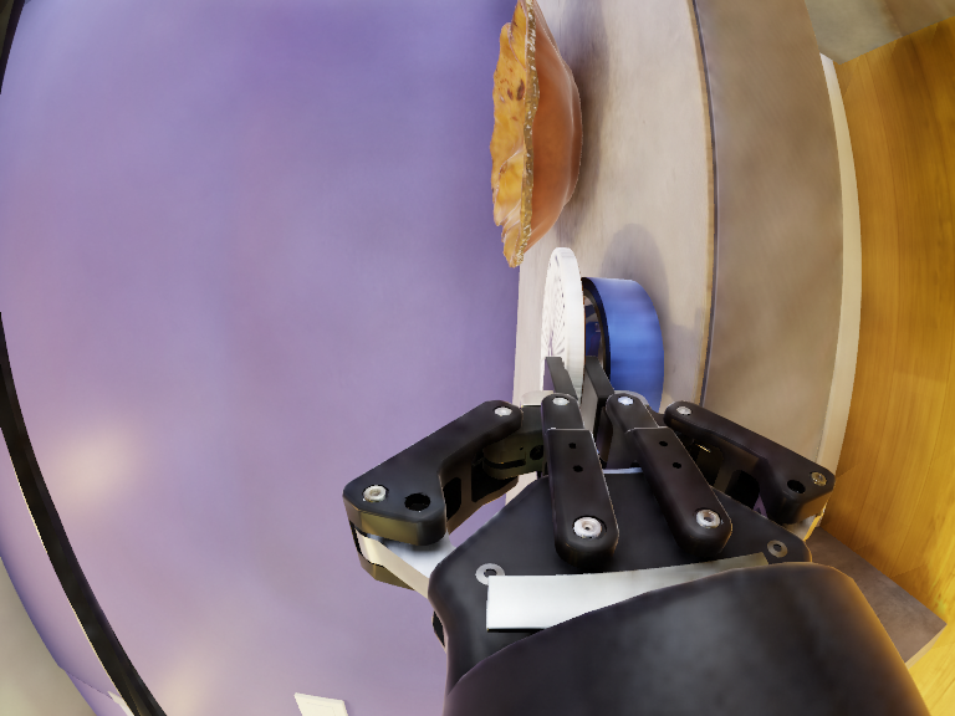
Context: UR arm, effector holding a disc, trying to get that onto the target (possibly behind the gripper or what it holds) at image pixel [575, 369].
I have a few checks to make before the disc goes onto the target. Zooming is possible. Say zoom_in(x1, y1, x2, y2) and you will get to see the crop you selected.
zoom_in(450, 210, 800, 560)
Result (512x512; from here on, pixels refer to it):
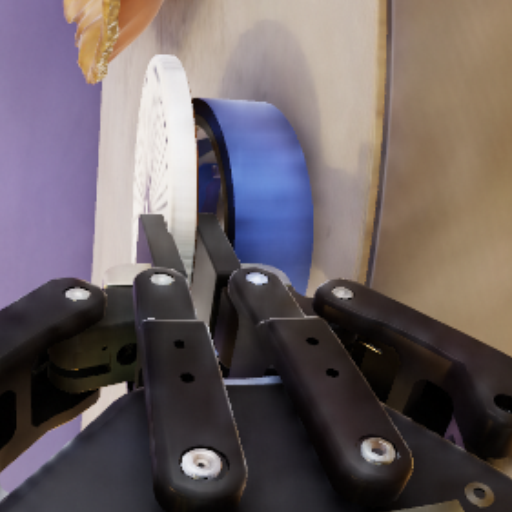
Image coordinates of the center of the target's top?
(183, 232)
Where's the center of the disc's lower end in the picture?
(169, 209)
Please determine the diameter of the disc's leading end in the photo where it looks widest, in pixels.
307
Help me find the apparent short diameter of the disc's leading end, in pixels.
49
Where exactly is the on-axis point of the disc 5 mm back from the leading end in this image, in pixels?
(155, 209)
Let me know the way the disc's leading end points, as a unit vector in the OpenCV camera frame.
[1.00, 0.03, -0.06]
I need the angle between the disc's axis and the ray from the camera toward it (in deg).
81
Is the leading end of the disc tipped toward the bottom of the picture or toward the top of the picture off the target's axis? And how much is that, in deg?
0°
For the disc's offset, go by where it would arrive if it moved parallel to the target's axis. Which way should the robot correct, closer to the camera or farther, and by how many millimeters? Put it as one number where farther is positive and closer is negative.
+4 mm
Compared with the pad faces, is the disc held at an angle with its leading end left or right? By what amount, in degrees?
89° right
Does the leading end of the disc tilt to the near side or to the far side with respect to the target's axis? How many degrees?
7° to the near side
